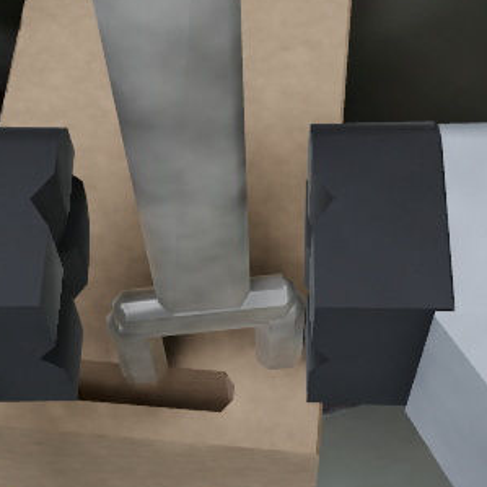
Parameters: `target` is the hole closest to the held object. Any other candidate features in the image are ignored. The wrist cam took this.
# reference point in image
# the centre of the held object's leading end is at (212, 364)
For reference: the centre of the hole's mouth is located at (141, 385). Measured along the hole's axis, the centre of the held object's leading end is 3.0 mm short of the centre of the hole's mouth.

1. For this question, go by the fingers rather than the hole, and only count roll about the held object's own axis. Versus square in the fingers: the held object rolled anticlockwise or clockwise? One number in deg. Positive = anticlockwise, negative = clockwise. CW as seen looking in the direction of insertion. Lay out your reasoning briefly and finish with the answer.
Across its leading end, its midline runs from (123, 373) to (300, 355)
Square in the fingers, that would run from (123, 364) to (301, 365)
So it's rolled about 7° anticlockwise
So: +7
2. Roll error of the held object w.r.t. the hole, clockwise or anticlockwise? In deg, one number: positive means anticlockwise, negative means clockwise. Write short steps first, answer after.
Across its leading end, its midline runs from (123, 373) to (300, 355)
Matched to the hole, that would run from (124, 357) to (301, 372)
So it's rolled about 11° anticlockwise
So: +11
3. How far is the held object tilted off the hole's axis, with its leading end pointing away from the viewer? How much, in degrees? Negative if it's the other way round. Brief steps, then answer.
If it were straight, the held object would be seen about 21° from end-on
It's seen about 21° from end-on
Its back end leans 21 - 21 = 0°
So: 0
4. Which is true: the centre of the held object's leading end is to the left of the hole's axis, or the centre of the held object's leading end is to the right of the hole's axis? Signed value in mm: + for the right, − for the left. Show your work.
Leading end at (212, 364), hole at (141, 385)
Gap along the axis ≈ 3.0 mm
Pushed straight in, it lands at (213, 374)
Its miss has a component of 72.5 px to the right
Scale that way ≈ 8.69 px/mm
Offset = 72.5 / 8.69 = 8.3 mm
So: +8.3
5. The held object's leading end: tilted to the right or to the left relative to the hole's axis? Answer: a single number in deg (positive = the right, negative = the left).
-1
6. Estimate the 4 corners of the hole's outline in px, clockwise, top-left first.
(54, 357), (236, 372), (231, 413), (47, 397)
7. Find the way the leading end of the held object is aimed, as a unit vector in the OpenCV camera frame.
[0.05, 0.41, 0.91]
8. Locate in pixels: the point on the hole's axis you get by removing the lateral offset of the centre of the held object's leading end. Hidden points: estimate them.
(138, 376)
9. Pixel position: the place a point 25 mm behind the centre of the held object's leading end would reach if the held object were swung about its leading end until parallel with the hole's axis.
(196, 270)
